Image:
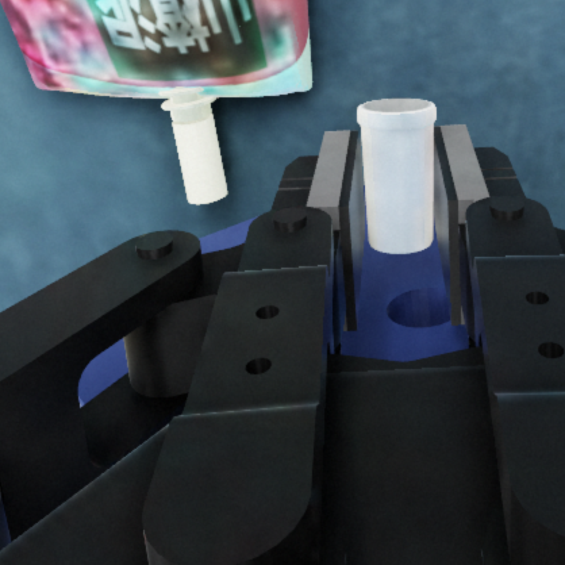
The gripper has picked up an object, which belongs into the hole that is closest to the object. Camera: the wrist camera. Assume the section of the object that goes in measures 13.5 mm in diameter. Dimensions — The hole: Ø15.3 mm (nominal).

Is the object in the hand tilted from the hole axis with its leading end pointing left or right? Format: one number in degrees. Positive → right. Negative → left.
-4
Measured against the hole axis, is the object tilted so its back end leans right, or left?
Right
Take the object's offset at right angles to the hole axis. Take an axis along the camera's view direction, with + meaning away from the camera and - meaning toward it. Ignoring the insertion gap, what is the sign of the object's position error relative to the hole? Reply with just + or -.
-
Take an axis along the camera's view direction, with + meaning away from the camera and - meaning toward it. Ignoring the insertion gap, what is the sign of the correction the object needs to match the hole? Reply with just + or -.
+
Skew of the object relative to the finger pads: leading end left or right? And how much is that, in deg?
Left, 1°
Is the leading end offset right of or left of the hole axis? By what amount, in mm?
Left, 3 mm
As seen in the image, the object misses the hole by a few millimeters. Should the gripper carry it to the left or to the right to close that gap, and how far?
To the right, 3 mm
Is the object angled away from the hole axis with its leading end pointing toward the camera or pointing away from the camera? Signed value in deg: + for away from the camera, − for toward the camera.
-4
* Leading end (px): [400, 243]
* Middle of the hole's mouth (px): [424, 306]
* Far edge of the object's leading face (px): [399, 231]
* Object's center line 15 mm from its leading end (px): [398, 168]
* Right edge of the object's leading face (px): [433, 241]
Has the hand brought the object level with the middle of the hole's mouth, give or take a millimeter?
No
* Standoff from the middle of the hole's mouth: 15 mm
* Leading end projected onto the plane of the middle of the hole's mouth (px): [408, 311]
